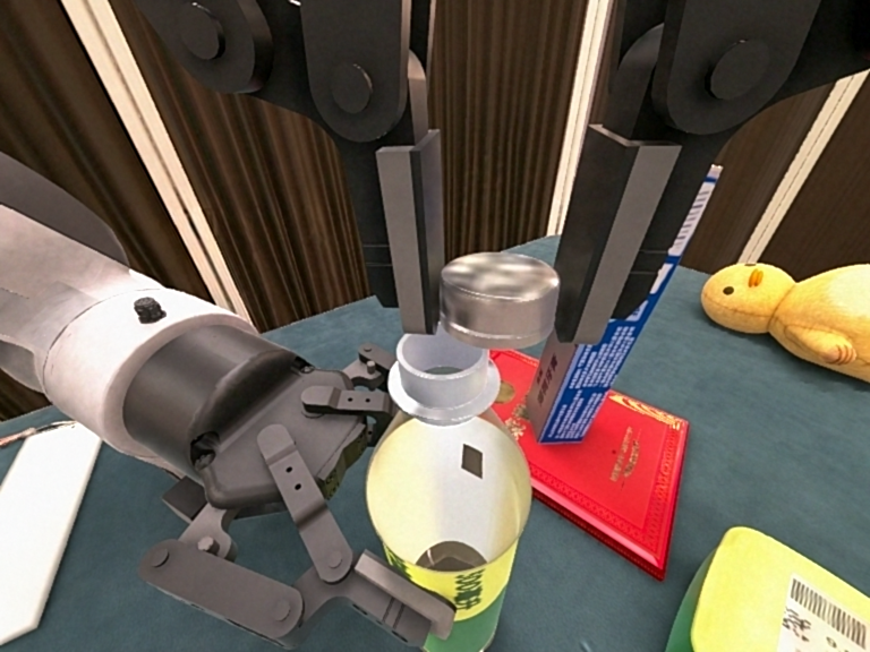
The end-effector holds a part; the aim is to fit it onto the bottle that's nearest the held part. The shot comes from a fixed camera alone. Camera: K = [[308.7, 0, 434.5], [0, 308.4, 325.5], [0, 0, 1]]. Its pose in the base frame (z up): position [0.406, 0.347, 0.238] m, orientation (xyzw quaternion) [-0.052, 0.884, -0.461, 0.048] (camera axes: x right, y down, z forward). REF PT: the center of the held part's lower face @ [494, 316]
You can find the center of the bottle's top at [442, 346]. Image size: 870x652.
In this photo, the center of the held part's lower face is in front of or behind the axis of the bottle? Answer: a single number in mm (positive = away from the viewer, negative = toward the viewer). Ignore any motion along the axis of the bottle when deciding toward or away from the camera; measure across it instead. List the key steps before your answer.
Leading end at [494, 316], bottle at [442, 346]
Gap along the axis ≈ 8.7 mm
Pushed straight on, it lands at [492, 344]
Its miss has a component of 3.6 px away from the viewer
Scale that way ≈ 2.31 px/mm
Offset = 3.6 / 2.31 = 1.6 mm
So: 1.6
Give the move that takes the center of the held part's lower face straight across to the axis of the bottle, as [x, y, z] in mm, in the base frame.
[13.2, 2.0, 0.0]
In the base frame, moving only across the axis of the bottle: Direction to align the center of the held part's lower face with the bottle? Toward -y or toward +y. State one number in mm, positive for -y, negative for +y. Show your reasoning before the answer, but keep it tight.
Move to the right ≈ -13.3 mm, along [-1.00, -0.03, 0.00]
Move away from the viewer ≈ -1.6 mm, along [0.03, -1.00, 0.00]
y: -13.3 × -0.03 + -1.6 × -1.0 = 2.0 mm
So: -2.0
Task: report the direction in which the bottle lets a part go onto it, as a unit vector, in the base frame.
[0.00, 0.00, -1.00]
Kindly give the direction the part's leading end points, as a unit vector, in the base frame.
[0.00, 0.03, -1.00]
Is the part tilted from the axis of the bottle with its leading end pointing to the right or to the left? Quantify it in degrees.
0 deg
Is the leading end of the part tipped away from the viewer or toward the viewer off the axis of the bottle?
Toward
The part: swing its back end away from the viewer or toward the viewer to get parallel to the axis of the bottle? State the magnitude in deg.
Toward, 2 deg
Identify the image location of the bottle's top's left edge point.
[396, 344]
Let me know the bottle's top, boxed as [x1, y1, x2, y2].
[396, 320, 489, 378]
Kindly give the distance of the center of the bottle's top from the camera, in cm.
8.3 cm
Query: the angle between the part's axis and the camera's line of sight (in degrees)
59 deg
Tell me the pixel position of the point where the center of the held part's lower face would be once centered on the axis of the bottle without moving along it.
[441, 318]
